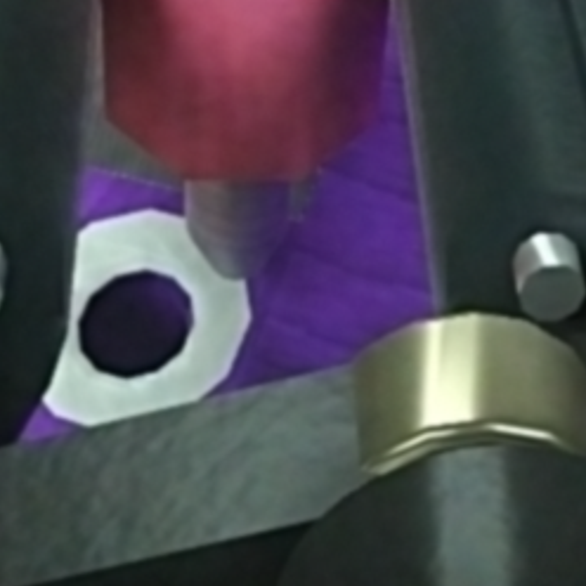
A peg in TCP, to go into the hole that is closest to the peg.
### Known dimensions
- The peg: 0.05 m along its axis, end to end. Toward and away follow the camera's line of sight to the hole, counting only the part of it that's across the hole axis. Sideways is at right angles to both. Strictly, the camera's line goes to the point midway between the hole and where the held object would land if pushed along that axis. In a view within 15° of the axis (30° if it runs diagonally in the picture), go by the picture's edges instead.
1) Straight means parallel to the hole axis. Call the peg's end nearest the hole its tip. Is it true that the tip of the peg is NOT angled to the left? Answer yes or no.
no
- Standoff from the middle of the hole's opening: 4.5 mm
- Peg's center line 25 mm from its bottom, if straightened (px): (162, 90)
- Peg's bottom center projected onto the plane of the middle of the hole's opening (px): (247, 287)
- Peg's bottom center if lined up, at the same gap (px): (118, 291)

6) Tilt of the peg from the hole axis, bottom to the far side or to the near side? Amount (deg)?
Near side, 4.5 degrees

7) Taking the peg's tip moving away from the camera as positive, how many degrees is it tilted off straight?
-4.5°
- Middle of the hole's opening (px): (132, 316)
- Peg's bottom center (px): (235, 261)
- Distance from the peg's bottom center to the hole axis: 9.6 mm
